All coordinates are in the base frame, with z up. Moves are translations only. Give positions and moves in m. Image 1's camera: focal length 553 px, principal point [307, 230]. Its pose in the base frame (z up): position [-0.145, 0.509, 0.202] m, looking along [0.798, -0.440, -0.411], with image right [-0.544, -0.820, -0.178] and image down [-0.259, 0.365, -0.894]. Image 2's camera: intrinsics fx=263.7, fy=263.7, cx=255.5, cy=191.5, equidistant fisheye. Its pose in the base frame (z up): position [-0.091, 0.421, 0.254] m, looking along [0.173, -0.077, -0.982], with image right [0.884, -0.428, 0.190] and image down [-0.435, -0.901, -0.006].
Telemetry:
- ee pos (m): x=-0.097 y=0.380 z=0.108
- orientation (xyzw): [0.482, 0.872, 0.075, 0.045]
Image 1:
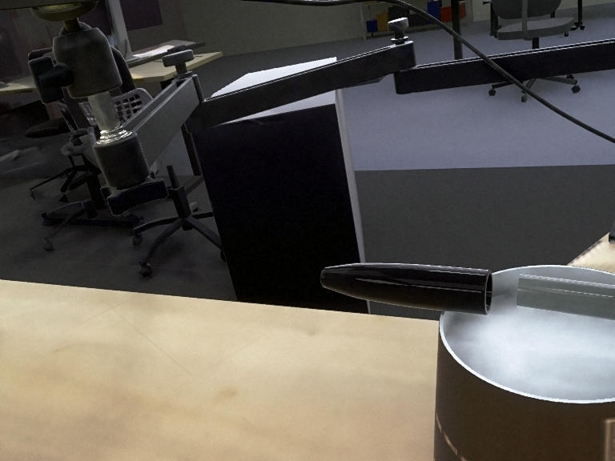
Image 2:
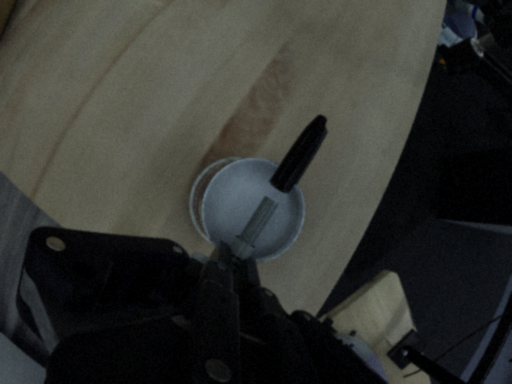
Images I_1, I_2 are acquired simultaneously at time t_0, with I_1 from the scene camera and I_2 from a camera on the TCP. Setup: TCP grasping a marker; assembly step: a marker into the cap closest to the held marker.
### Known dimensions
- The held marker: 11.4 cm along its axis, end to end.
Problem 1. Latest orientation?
[0.482, 0.872, 0.075, 0.045]
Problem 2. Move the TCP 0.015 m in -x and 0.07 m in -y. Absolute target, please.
x=-0.112 y=0.310 z=0.108
